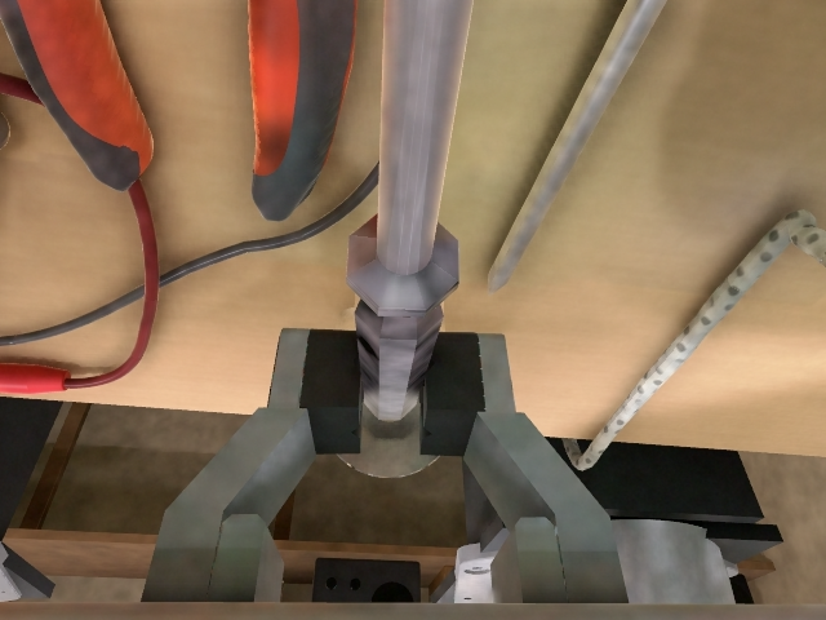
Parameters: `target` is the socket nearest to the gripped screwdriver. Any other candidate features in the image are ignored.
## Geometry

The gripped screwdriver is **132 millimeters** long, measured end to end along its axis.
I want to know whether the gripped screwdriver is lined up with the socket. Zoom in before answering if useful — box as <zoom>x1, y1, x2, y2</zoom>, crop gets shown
<zoom>300, 340, 450, 490</zoom>
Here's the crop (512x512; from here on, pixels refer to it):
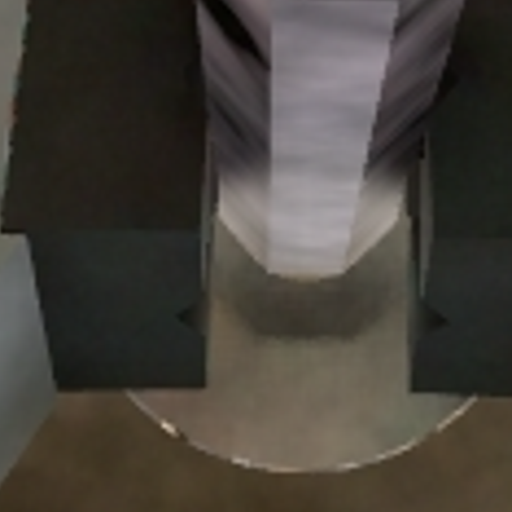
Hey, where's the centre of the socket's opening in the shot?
(306, 218)
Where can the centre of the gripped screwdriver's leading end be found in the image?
(306, 207)
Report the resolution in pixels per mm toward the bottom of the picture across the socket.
14.8
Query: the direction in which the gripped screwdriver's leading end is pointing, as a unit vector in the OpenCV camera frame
[-0.06, 0.36, 0.93]
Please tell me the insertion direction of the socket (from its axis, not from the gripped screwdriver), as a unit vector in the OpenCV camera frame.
[-0.05, 0.25, 0.97]
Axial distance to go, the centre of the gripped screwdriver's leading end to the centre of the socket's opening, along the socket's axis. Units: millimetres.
Unclear from nearly end-on: roughly 0 to 15 mm. A look from the side would help.
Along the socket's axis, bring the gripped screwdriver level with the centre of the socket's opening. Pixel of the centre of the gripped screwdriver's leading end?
(305, 212)
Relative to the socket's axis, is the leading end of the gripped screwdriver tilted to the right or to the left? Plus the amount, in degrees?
left, 1°
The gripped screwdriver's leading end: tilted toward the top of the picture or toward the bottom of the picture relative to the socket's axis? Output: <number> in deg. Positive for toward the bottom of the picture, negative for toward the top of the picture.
6
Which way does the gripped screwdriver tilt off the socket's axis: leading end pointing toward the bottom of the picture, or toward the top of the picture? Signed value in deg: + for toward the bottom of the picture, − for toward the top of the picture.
6
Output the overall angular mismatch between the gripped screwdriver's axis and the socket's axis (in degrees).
7°
